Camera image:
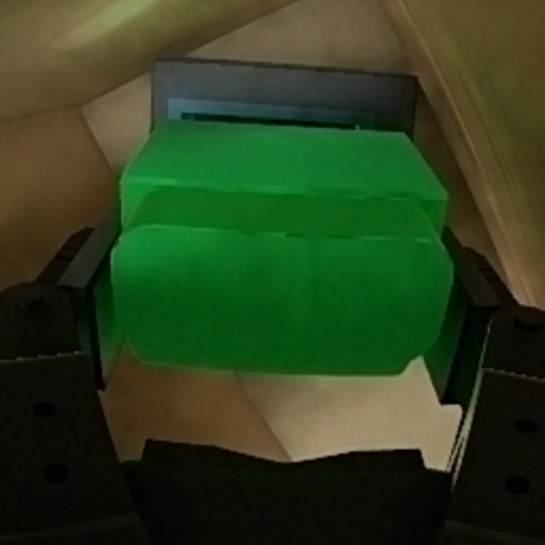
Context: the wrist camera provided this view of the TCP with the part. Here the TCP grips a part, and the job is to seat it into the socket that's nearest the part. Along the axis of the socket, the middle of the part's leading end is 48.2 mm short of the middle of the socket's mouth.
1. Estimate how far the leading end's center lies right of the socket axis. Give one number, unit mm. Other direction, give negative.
+6
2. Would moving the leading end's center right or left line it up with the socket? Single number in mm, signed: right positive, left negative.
-6
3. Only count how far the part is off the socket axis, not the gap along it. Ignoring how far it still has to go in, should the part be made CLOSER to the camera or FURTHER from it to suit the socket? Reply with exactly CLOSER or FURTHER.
FURTHER
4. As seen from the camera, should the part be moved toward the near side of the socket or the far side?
far
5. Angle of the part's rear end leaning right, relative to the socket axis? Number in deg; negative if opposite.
+7
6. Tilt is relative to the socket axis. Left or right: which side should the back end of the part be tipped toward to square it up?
Left
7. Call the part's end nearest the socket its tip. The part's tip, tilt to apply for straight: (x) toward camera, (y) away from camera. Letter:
y
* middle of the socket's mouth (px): (263, 202)
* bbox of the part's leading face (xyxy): [161, 118, 405, 323]
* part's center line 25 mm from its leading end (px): (276, 283)
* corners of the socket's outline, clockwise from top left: (181, 111), (359, 125), (343, 287), (176, 270)
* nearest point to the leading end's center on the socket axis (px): (244, 250)
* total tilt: 10°
